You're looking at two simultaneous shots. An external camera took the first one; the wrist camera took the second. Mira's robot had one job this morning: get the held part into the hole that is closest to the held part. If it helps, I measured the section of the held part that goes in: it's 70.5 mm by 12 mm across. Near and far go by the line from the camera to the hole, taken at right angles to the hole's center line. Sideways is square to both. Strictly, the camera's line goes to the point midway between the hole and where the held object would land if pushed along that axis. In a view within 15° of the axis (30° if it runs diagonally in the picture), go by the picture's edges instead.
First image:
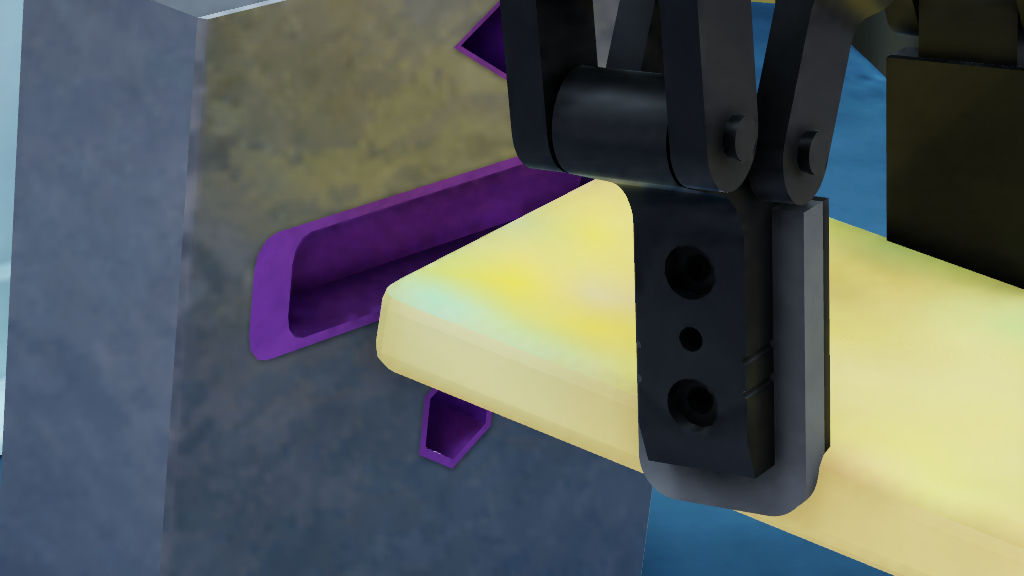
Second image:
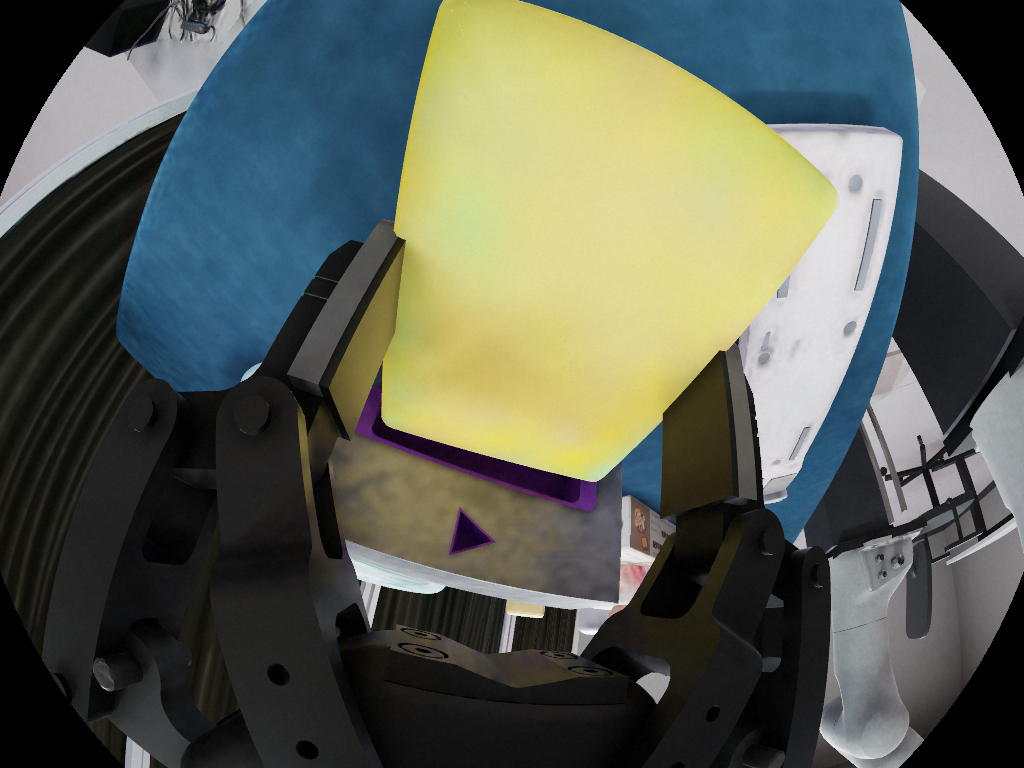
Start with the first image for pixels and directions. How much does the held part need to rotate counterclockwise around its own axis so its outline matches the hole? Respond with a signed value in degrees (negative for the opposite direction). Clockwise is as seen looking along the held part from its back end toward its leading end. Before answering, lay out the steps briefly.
Across its leading end, its midline runs from x=503, y=286 to x=515, y=210
Matched to the hole, that would run from x=503, y=286 to x=515, y=210
So it's rolled about 0°
=> 0
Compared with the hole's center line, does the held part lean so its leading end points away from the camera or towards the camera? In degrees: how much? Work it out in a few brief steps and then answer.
Leading end at x=509, y=248
50 mm back along its center line: x=841, y=374
If it were straight, that would be at x=814, y=371
The difference has a component of 31.4 px away from the camera
At about 3.85 px/mm, that's 31.4 / 3.85 = 8.2 mm
Its back end leans asin(8.2 / 50) = 9° that way, so its leading end points towards the camera
=> Towards, 9 deg
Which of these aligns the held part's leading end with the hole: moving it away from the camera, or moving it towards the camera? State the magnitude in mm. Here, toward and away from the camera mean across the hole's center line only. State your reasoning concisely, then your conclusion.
The first image: leading end at x=509, y=248, hole at x=477, y=227
The second image: leading end at x=494, y=444, hole at x=484, y=453
Let g be the gap along the axis, d the offset away from the first image's camera, and s the offset downward in the first image
s ≈ 0.9 mm
In the first image it looks 5.0 mm out along the axis: 0.82 g + 0.58 d = 5.0
In the second image it looks 0.2 mm across the axis (right is positive): -1.0 d - 0.03 s = 0.2
Solving: g = 6.3 mm, d = -0.2 mm
=> Away, 0.2 mm
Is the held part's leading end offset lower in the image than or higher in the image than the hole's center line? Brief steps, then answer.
Leading end at x=509, y=248, hole at x=477, y=227
Gap along the axis ≈ 6.3 mm
Pushed straight in, it lands at x=473, y=234
Its miss has a component of 6.9 px down in the image
Scale that way ≈ 7.43 px/mm
Offset = 6.9 / 7.43 = 0.9 mm
=> Lower
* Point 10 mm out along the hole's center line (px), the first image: x=534, y=250
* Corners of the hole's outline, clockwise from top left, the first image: x=294, y=236, x=649, y=123, x=637, y=219, x=286, y=343
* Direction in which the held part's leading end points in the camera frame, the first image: [-0.84, -0.33, 0.42]
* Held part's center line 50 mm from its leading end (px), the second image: x=555, y=324
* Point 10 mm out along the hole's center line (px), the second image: x=497, y=441
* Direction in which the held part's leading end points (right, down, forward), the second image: [-0.29, 0.62, 0.73]
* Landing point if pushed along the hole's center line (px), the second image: x=486, y=452
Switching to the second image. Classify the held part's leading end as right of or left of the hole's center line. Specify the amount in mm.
Right, 0.2 mm
